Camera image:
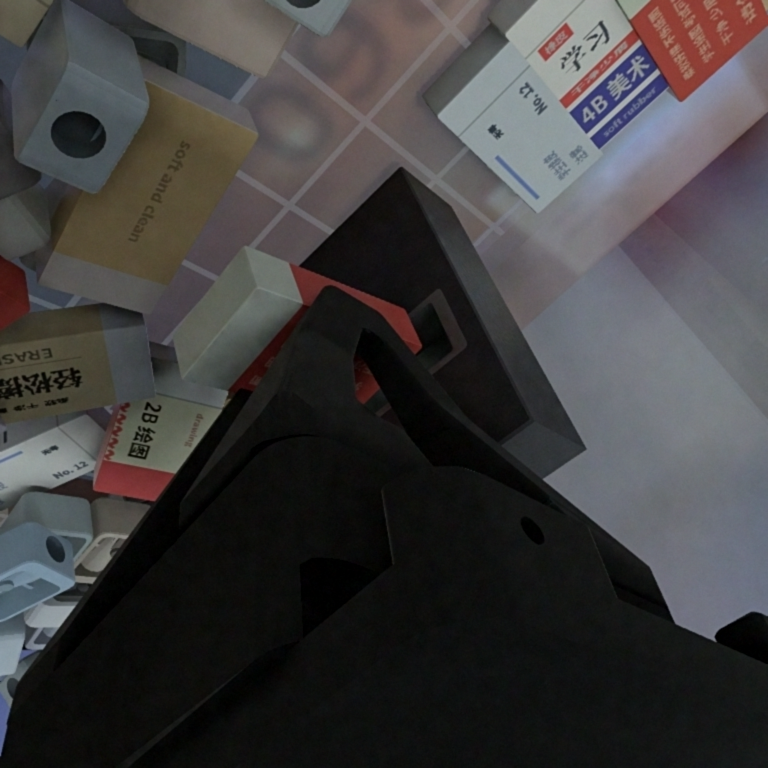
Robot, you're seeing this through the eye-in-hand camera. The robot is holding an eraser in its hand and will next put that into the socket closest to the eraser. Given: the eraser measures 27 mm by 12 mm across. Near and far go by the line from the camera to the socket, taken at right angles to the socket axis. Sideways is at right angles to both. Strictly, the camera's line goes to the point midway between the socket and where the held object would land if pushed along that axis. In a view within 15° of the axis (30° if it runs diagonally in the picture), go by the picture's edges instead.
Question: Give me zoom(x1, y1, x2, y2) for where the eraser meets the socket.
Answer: zoom(100, 170, 530, 600)
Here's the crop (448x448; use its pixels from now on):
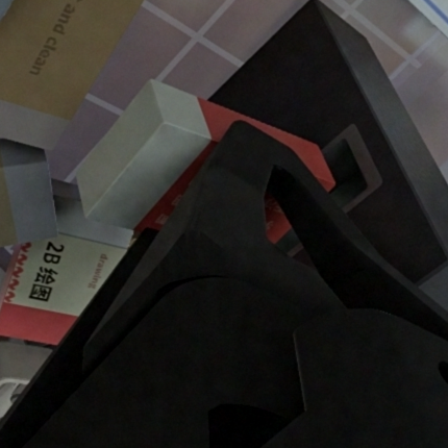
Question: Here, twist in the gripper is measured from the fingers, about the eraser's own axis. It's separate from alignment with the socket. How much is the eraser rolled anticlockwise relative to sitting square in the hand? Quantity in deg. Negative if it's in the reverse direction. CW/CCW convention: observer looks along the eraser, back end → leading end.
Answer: -2
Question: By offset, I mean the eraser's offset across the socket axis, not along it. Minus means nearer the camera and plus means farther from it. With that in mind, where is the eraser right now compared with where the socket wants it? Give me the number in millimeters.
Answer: +1 mm
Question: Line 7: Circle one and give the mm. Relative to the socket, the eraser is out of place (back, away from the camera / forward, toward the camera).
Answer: Back, away from the camera, 1 mm
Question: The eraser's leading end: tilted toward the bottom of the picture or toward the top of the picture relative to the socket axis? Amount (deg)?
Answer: Up, 7 deg
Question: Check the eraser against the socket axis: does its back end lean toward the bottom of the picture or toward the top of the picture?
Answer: Down
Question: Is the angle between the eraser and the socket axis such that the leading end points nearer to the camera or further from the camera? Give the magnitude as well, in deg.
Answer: Nearer, 1 deg
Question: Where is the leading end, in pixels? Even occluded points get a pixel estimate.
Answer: x=288, y=203
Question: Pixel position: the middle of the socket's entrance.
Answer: x=306, y=203
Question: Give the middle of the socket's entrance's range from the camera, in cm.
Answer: 17.3 cm
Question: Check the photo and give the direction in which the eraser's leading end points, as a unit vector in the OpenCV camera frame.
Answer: [0.71, 0.21, 0.68]
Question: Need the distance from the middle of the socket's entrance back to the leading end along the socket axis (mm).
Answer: 4 mm
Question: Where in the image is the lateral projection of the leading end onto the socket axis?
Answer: x=296, y=197
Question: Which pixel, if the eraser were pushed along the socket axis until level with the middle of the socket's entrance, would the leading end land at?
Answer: x=298, y=208
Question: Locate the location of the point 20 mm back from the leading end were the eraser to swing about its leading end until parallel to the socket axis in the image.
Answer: x=223, y=171
